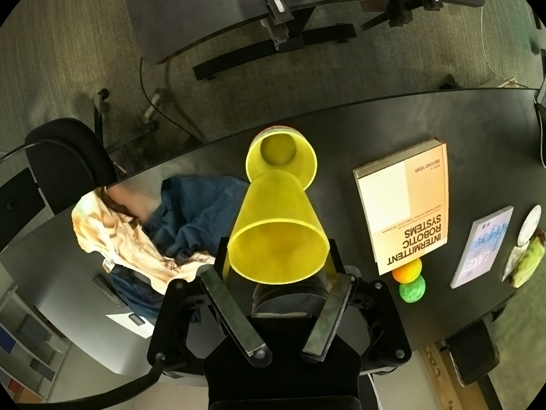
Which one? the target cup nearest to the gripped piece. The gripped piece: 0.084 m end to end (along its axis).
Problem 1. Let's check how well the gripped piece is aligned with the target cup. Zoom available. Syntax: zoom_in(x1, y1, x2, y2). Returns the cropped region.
zoom_in(180, 120, 360, 300)
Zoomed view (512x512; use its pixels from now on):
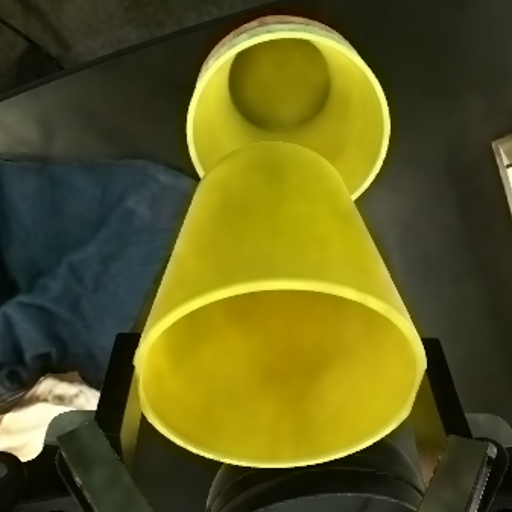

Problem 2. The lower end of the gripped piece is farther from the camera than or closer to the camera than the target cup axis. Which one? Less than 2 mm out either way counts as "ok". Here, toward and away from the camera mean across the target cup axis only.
farther

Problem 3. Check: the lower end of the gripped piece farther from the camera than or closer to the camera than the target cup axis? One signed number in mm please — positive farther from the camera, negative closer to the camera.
19

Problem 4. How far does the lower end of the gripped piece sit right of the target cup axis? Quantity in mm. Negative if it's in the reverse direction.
-10

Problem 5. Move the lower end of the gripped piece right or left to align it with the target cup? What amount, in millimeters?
10 mm right

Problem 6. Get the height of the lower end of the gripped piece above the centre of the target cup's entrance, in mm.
23

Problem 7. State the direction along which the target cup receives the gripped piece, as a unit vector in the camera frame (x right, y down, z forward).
[-0.02, -0.48, 0.88]

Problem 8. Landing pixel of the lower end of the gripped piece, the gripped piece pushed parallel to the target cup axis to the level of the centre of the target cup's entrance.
(269, 181)

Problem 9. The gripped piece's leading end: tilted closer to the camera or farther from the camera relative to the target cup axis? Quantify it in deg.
10° closer

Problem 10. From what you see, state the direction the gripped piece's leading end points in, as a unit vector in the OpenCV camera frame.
[-0.02, -0.62, 0.78]

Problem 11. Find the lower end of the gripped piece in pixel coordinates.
(271, 206)

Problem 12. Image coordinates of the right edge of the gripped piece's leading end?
(347, 198)

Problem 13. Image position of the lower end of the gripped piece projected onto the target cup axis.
(293, 154)

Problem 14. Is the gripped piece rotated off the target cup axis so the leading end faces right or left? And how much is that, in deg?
1° right
